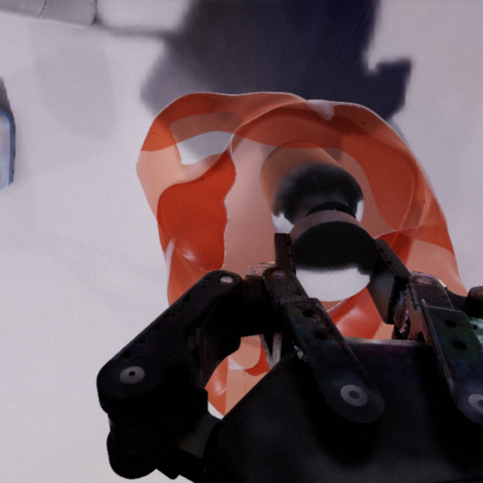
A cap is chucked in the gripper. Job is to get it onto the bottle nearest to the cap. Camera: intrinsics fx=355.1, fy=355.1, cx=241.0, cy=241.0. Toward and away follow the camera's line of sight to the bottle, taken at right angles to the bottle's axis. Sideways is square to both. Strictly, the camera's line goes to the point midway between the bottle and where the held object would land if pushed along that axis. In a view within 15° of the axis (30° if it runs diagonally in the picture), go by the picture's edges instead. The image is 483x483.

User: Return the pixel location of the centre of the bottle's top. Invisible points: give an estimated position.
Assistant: [328, 228]

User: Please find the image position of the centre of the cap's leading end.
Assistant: [326, 249]

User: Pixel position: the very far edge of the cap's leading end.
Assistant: [345, 280]

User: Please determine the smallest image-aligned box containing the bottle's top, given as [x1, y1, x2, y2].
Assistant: [300, 201, 357, 253]

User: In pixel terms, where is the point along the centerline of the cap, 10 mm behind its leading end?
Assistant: [330, 259]

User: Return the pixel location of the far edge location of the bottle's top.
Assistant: [341, 249]

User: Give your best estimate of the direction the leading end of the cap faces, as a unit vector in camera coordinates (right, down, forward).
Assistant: [0.04, -0.39, 0.92]

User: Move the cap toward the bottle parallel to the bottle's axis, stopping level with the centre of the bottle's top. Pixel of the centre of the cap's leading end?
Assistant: [313, 226]

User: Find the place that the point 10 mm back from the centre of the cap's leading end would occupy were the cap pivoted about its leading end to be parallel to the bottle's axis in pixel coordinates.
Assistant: [332, 260]

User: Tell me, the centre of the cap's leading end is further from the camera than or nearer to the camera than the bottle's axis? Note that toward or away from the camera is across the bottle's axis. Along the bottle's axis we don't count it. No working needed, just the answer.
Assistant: Nearer

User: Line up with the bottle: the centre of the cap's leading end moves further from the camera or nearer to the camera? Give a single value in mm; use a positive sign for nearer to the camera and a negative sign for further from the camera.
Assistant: -6.0

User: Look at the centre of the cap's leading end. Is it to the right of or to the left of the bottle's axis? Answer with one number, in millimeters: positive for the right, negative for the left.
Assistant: -6.5

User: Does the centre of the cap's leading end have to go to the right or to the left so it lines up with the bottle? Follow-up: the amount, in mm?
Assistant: Right, 6.5 mm

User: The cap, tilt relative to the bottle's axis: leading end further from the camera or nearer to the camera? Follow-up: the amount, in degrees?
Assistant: Further, 7°
